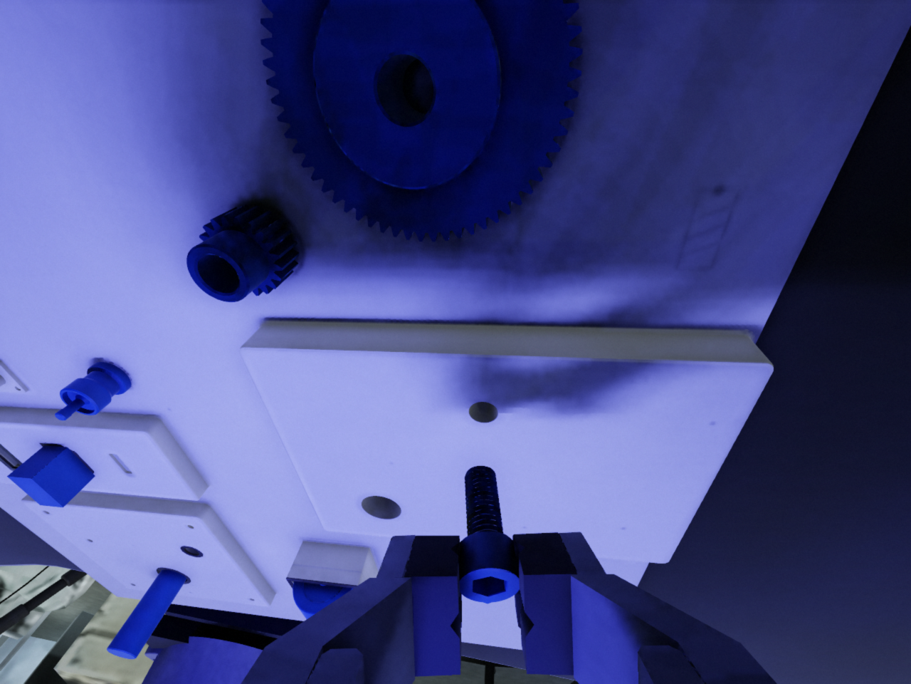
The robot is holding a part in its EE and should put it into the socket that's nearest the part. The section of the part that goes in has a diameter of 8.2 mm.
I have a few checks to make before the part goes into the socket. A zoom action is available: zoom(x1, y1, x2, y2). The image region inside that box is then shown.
zoom(340, 360, 650, 670)
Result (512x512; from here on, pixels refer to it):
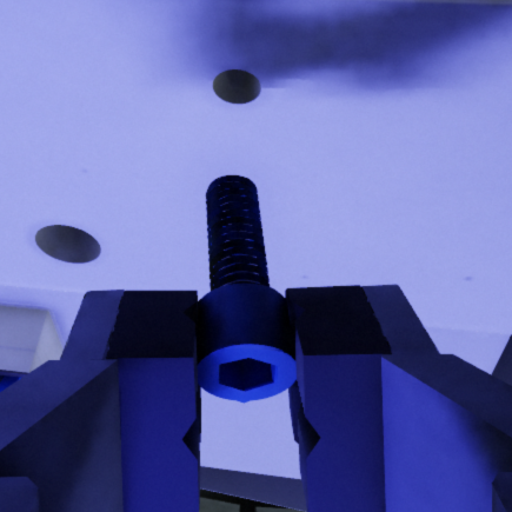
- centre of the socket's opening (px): (236, 87)
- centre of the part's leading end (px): (231, 190)
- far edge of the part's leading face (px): (230, 208)
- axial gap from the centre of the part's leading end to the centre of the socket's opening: 2.26 cm
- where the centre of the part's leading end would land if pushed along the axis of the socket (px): (239, 87)
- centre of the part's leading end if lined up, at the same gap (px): (227, 190)

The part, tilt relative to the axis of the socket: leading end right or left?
left

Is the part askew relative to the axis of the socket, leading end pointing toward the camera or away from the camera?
away

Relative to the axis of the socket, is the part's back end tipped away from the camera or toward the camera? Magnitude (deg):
toward, 6°
